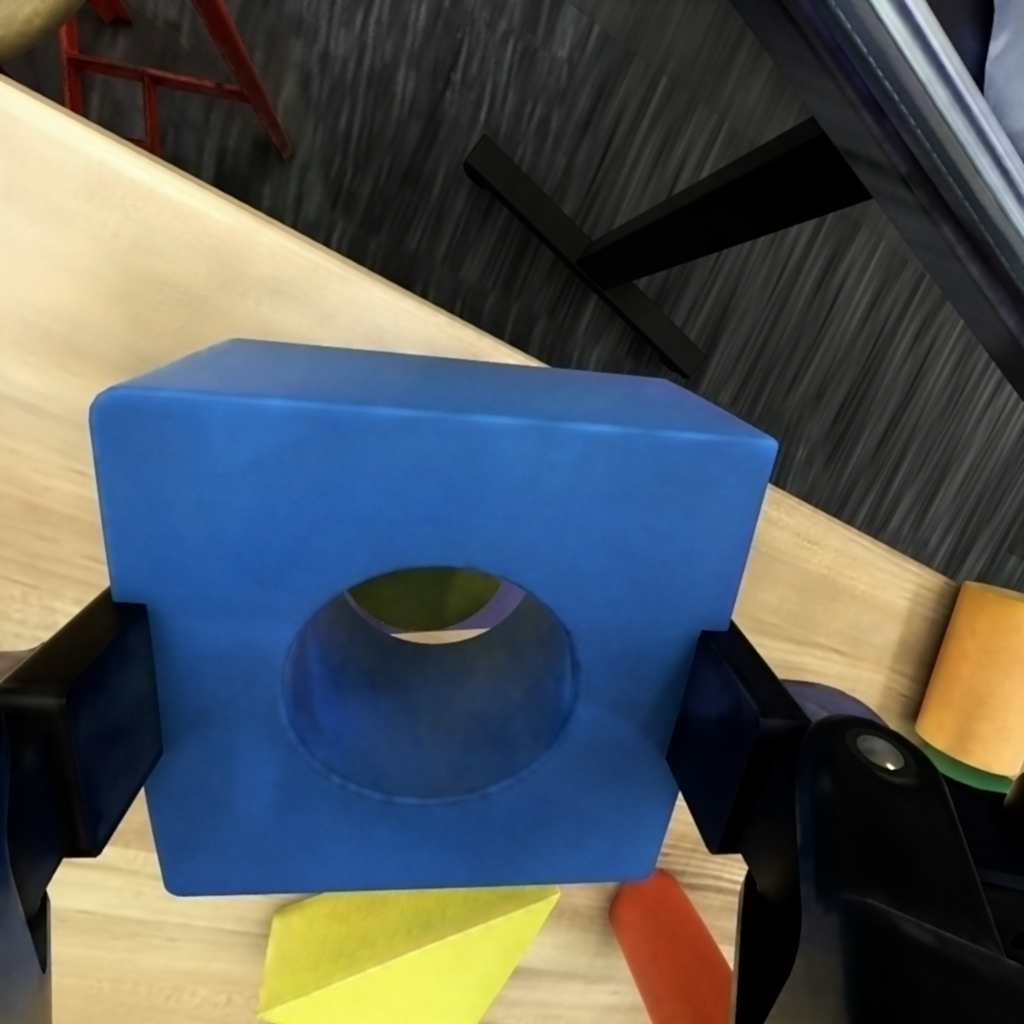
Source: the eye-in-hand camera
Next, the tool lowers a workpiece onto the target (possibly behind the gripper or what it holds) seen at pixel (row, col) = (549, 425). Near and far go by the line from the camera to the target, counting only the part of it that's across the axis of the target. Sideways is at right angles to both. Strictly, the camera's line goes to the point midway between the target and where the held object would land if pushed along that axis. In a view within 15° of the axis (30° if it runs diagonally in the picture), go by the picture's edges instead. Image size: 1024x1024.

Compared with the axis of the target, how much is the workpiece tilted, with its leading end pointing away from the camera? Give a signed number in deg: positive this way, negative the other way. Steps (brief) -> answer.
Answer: Leading end at (439, 560)
30 mm back along its center line: (437, 658)
If it were straight, that would be at (468, 623)
The difference has a component of 20.1 px away from the camera
At about 6.33 px/mm, that's 20.1 / 6.33 = 3.2 mm
Its back end leans asin(3.2 / 30) = 6° that way, so its leading end points toward the camera
Final answer: -6

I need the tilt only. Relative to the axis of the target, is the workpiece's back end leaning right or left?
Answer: left

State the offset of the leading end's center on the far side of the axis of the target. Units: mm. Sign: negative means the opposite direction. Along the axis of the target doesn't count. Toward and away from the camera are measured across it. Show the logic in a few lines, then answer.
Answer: Leading end at (439, 560), target at (425, 549)
Gap along the axis ≈ 14.3 mm
Pushed straight on, it lands at (429, 540)
Its miss has a component of 6.8 px toward the camera
Scale that way ≈ 4.45 px/mm
Offset = 6.8 / 4.45 = 1.5 mm
Final answer: -1.5

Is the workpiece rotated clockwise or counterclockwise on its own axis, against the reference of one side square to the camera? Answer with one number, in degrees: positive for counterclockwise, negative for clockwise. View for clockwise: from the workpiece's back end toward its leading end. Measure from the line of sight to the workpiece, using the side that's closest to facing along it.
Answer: -2
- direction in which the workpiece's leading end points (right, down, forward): [-0.11, -0.39, 0.91]
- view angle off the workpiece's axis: 28°
